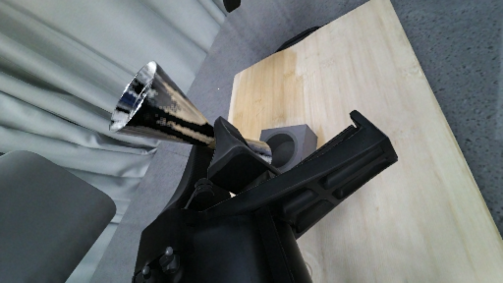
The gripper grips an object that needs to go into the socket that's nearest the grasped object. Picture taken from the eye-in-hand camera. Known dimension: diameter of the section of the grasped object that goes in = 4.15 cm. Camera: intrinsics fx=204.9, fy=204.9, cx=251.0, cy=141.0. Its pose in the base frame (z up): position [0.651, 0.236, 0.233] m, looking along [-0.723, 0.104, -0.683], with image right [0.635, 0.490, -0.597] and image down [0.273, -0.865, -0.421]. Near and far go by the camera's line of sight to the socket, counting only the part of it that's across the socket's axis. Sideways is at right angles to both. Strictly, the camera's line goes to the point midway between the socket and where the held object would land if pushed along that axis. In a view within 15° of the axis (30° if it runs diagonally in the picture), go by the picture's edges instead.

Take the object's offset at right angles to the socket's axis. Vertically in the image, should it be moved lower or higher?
Higher
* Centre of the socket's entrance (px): (277, 150)

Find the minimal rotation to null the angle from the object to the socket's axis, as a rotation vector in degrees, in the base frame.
[-2, 0, 0]

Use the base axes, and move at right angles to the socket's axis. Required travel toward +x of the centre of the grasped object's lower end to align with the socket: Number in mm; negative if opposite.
-13

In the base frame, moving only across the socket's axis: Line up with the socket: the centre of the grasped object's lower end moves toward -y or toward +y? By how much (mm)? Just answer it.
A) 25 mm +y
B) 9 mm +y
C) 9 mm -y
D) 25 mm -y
A

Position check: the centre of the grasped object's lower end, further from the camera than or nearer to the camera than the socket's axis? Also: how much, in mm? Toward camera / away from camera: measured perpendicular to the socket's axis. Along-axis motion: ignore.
Nearer, 16 mm
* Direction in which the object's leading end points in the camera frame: [0.61, 0.39, 0.69]
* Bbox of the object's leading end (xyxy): [236, 141, 272, 182]
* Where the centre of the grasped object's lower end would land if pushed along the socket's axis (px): (275, 174)
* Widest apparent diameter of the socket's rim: 38 px
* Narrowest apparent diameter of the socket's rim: 29 px
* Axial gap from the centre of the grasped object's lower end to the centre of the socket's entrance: 40 mm
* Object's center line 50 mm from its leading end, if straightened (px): (215, 138)
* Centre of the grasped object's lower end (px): (253, 161)
